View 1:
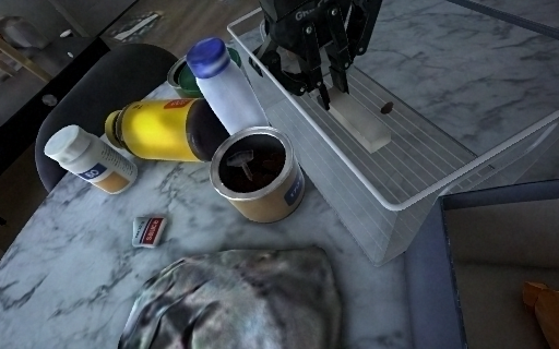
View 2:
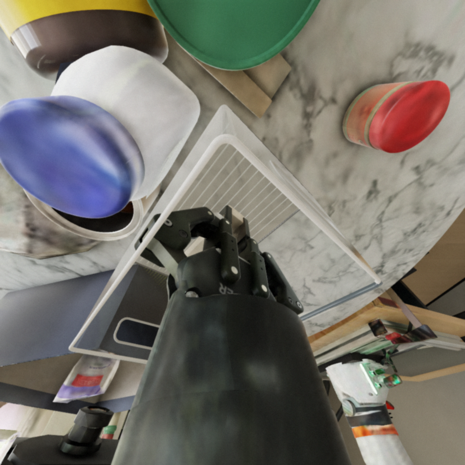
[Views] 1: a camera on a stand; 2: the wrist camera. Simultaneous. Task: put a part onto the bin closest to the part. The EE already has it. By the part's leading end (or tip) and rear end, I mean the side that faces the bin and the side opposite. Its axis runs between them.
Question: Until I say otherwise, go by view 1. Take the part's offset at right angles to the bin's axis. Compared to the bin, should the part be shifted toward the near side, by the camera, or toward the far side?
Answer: Toward the near side, 8.4 mm.
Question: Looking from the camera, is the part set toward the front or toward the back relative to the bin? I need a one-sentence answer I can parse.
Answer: It is set toward the back.
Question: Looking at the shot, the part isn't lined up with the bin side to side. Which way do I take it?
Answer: Right
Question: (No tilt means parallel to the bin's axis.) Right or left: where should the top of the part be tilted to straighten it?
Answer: right
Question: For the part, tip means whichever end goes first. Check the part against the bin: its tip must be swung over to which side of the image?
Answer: Left
